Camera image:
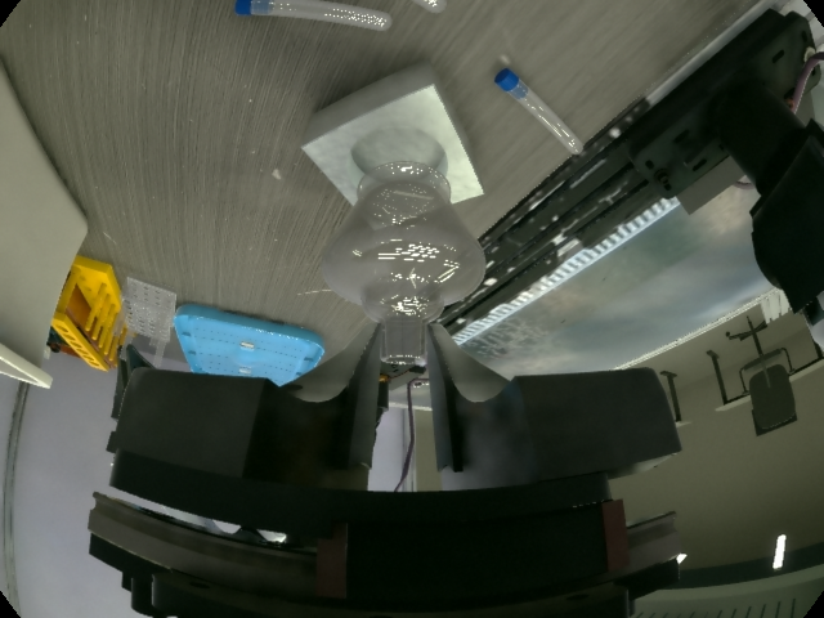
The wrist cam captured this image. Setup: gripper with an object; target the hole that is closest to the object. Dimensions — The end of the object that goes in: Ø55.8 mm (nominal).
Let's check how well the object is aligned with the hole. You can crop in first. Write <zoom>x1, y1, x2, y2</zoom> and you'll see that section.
<zoom>180, 40, 550, 410</zoom>
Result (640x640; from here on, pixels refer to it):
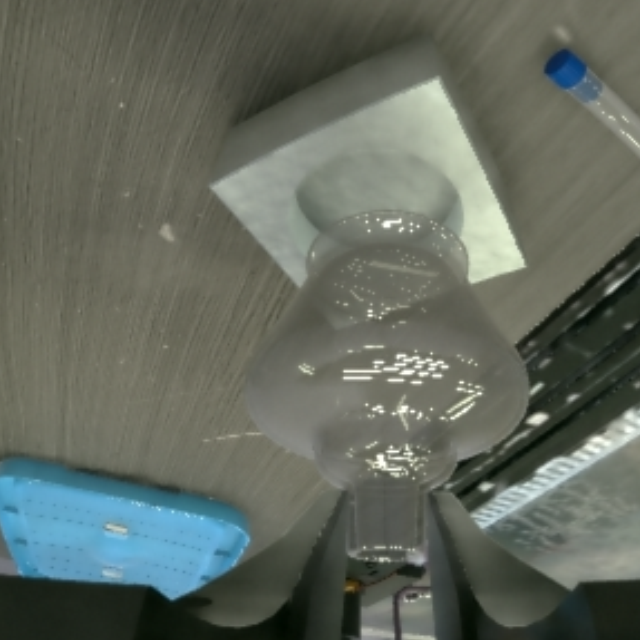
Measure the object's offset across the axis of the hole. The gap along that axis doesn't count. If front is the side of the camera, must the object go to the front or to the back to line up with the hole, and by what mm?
To the back, 6.8 mm.
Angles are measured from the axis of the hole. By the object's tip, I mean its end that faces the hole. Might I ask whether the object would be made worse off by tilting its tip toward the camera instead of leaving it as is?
Yes
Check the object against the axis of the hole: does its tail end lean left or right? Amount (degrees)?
left, 1 degree
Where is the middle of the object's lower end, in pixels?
(387, 261)
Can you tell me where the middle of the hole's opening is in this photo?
(375, 222)
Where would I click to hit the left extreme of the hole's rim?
(288, 223)
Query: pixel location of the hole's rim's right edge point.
(463, 224)
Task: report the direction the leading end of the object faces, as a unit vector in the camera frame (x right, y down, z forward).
[0.00, -0.95, 0.32]
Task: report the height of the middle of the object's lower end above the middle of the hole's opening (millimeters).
29.2 mm
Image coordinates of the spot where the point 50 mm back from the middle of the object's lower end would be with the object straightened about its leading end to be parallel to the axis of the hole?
(388, 390)
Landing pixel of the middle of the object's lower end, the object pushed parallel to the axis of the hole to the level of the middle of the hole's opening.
(387, 206)
